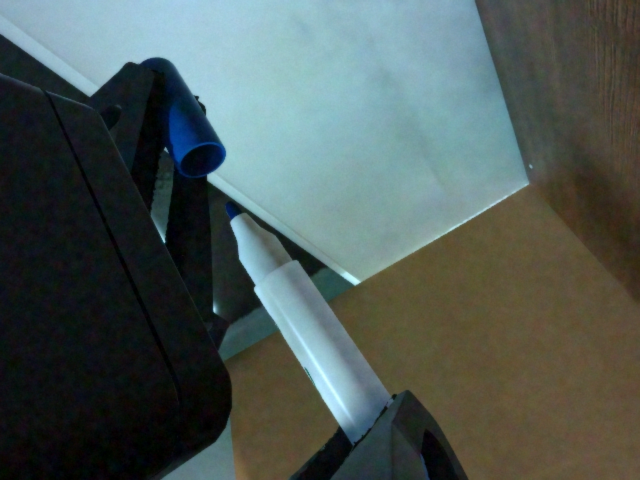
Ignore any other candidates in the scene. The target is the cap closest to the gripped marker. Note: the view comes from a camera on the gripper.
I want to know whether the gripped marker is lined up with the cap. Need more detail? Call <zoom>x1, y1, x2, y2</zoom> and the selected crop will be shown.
<zoom>140, 120, 310, 290</zoom>
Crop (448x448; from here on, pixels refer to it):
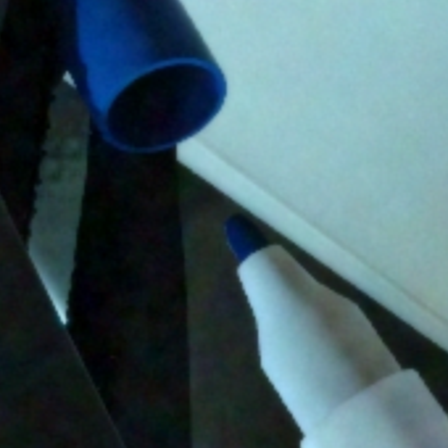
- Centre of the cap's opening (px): (164, 107)
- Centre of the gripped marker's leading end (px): (230, 215)
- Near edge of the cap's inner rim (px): (145, 73)
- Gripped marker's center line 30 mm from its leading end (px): (370, 427)
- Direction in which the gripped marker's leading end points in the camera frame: [-0.56, -0.80, 0.20]
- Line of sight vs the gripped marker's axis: 68°
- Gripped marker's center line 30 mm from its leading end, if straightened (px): (349, 429)
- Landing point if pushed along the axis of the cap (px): (189, 142)
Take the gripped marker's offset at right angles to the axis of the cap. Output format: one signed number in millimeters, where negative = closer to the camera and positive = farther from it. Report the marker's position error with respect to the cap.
8.3
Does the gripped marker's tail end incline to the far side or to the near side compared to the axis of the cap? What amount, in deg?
Far side, 8°
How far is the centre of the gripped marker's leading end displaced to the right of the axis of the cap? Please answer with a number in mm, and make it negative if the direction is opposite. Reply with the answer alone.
0.5
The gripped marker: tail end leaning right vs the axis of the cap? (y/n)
Yes
